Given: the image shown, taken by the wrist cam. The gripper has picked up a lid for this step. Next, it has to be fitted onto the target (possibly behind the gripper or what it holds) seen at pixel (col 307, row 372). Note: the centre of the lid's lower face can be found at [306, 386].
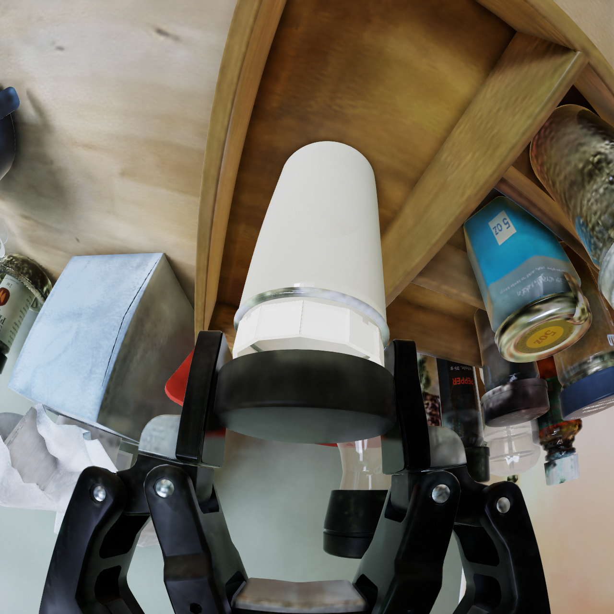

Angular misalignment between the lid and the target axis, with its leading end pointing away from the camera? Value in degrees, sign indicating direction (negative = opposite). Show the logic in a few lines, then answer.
If it were straight, the lid would be seen about 70° from end-on
It's seen about 70° from end-on
Its tail end leans 70 - 70 = 0°
Answer: 0
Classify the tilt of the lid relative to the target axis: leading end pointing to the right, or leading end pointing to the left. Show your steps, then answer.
Leading end at [306, 386]
10 mm back along its center line: [305, 419]
If it were straight, that would be at [302, 419]
The difference has a component of 2.2 px to the right
At about 3.59 px/mm, that's 2.2 / 3.59 = 0.6 mm
Its tail end leans asin(0.6 / 10) = 3° that way, so its leading end points to the left
Answer: left
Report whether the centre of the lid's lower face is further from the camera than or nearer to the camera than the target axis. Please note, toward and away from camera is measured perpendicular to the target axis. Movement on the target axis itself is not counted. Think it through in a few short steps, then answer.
Leading end at [306, 386], target at [307, 372]
Gap along the axis ≈ 3.5 mm
Pushed straight on, it lands at [307, 375]
Its miss has a component of 2.4 px further from the camera
Scale that way ≈ 1.3 px/mm
Offset = 2.4 / 1.3 = 1.8 mm
Answer: further
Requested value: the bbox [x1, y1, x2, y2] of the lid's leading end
[218, 347, 393, 408]
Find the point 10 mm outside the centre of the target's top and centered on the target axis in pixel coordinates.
[304, 405]
